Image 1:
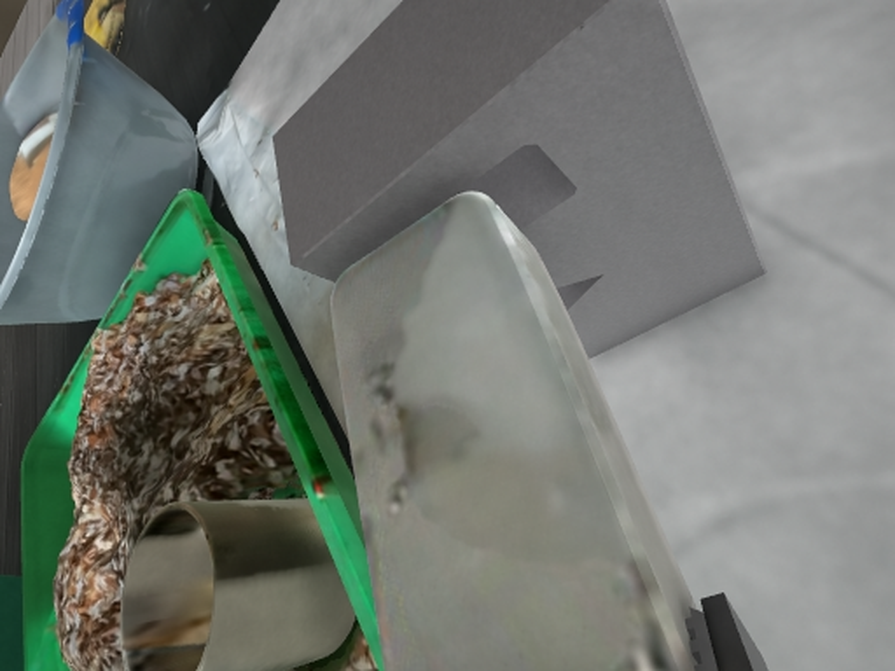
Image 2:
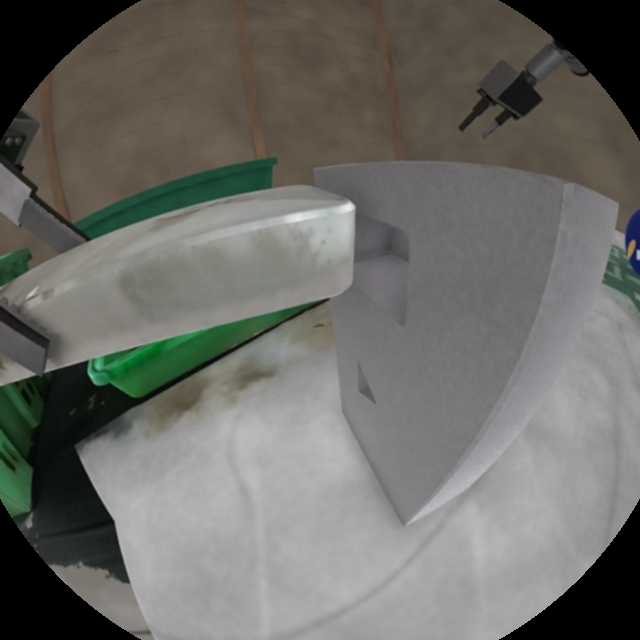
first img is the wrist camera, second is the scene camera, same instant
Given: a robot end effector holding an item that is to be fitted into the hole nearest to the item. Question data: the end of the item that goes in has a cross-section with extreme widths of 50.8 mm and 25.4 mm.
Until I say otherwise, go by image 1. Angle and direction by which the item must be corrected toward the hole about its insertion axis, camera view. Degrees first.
6° counterclockwise
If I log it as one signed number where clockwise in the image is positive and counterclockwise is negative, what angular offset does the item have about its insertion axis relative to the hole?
6°
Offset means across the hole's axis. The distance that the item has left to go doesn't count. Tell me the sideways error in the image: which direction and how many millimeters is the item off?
Left, 14 mm
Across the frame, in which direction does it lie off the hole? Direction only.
left
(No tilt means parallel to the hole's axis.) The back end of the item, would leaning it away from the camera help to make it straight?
Yes
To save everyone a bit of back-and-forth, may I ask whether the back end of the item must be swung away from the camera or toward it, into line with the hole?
Away
